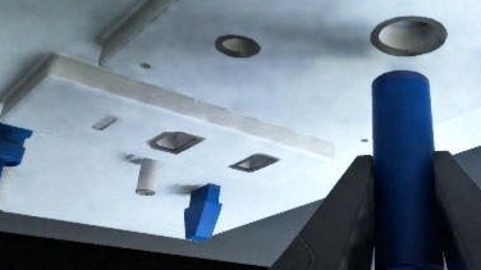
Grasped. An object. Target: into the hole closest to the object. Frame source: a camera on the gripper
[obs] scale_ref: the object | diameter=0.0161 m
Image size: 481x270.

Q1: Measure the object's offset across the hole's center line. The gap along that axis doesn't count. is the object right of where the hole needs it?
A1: no

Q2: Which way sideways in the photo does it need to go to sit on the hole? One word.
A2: right

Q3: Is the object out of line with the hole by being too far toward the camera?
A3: No

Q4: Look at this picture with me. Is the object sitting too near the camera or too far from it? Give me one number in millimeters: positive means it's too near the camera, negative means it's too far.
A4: -3 mm

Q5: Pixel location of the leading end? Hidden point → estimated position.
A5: (400, 83)

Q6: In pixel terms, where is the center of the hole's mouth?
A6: (408, 37)

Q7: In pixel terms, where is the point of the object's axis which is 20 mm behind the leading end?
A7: (403, 152)

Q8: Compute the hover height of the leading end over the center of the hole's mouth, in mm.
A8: 13

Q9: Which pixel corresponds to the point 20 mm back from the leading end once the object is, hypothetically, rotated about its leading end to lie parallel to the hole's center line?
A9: (402, 152)

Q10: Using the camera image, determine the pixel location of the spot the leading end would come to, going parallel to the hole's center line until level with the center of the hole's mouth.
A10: (399, 43)
